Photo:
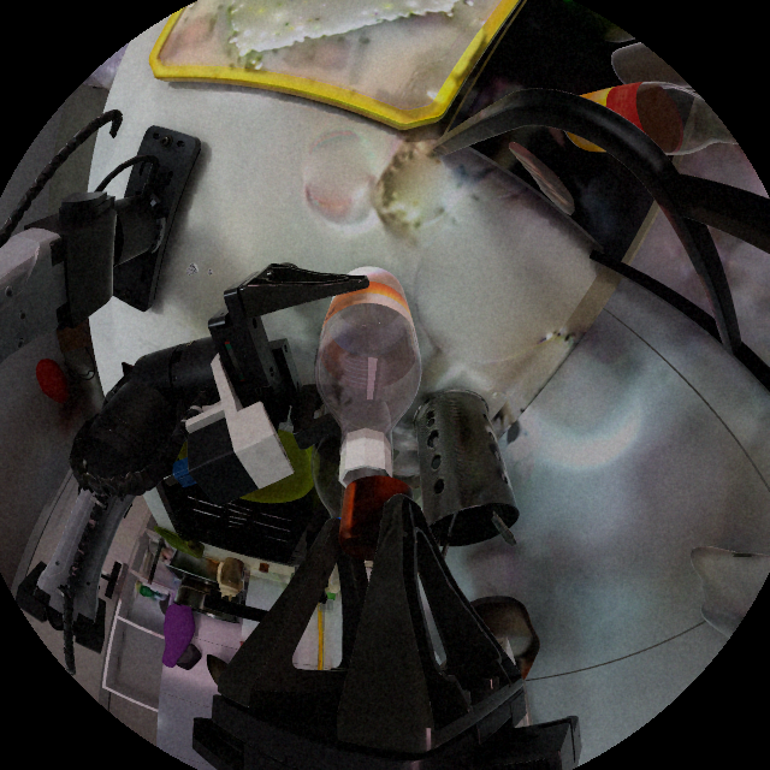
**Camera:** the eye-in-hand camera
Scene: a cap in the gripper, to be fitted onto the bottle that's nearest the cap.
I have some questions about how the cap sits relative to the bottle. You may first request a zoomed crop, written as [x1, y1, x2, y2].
[300, 410, 440, 550]
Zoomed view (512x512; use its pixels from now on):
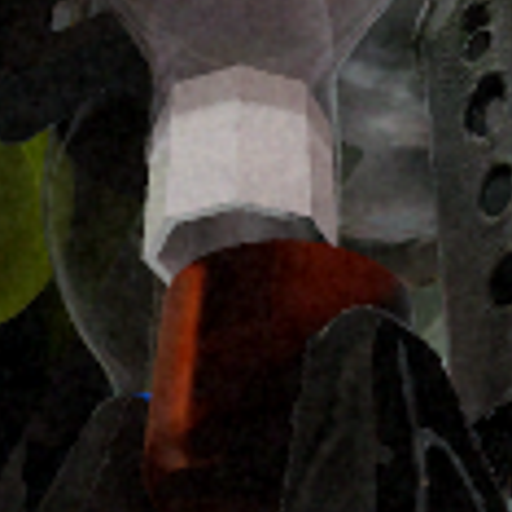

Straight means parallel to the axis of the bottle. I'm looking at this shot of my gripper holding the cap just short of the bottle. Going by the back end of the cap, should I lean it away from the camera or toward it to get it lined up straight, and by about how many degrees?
Away from the camera, 4°
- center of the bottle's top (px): [240, 258]
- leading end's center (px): [288, 316]
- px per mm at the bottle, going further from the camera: 4.8
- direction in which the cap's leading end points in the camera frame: [0.01, -0.56, 0.83]
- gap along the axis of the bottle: 8.4 mm
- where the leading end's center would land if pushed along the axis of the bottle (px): [286, 254]
